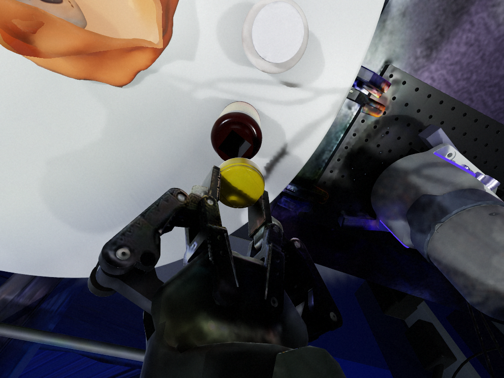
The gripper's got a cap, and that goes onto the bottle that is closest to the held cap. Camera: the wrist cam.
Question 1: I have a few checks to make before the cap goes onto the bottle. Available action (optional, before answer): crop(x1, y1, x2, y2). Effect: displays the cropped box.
crop(170, 110, 300, 240)
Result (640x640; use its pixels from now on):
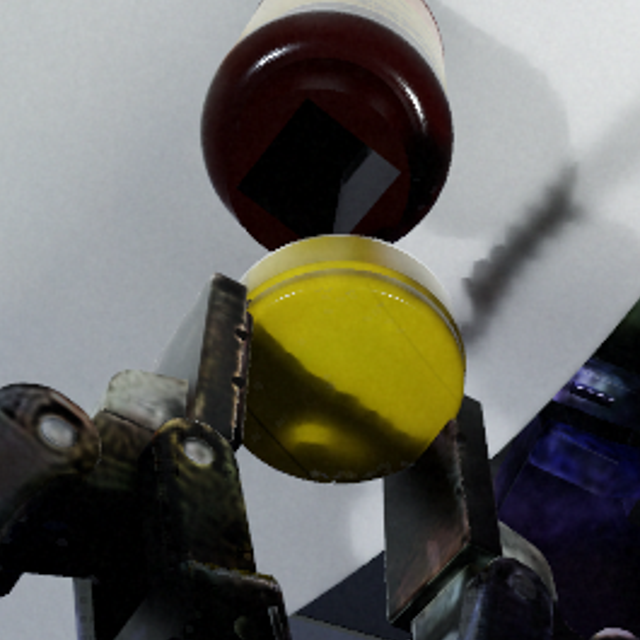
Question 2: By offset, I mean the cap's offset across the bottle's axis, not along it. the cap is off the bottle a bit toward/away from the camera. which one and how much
away, 20 mm
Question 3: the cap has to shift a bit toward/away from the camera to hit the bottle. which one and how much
toward, 20 mm
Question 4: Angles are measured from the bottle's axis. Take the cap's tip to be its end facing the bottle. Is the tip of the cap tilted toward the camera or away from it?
toward
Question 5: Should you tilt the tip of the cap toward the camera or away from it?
away
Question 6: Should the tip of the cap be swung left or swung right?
It should be swung right.
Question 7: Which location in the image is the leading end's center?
[339, 340]
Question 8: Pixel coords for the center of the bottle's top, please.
[318, 180]
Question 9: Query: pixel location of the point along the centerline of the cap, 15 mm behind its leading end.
[341, 390]
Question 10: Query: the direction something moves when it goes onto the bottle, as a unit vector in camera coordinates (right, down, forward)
[0.00, -0.45, 0.89]
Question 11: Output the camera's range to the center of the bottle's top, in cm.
21.9 cm
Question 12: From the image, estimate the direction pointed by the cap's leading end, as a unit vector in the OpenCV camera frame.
[-0.06, -0.56, 0.83]
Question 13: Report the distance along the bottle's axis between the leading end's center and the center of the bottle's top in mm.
23 mm
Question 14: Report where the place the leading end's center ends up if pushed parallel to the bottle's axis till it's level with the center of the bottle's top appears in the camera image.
[346, 288]
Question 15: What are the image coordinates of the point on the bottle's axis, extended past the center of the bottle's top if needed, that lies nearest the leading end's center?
[308, 223]
